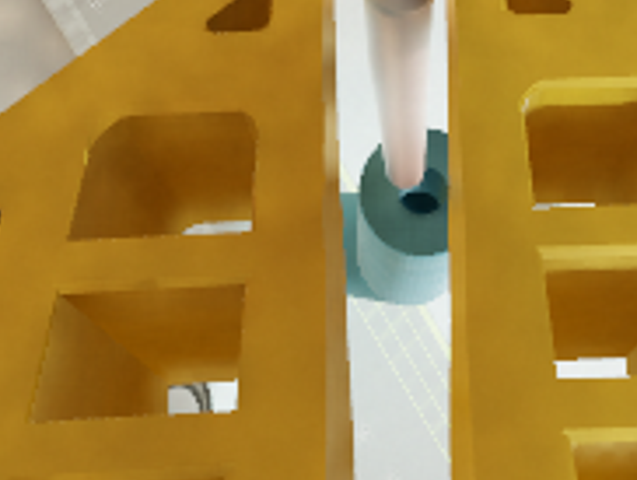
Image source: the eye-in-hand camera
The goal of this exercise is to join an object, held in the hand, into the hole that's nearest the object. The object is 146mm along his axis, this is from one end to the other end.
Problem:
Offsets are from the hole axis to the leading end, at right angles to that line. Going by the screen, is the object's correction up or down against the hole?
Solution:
The correction is down on the screen.
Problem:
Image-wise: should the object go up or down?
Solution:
Down
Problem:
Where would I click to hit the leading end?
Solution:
(404, 174)
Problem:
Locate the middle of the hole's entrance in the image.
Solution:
(422, 190)
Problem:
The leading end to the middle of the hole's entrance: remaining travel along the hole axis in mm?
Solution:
Unclear from nearly end-on: probably 0 to 10 mm. A look from the side would help.
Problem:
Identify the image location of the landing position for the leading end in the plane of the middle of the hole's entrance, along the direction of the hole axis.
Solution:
(404, 175)
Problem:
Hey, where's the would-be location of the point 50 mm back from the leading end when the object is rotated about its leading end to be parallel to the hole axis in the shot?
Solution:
(425, 37)
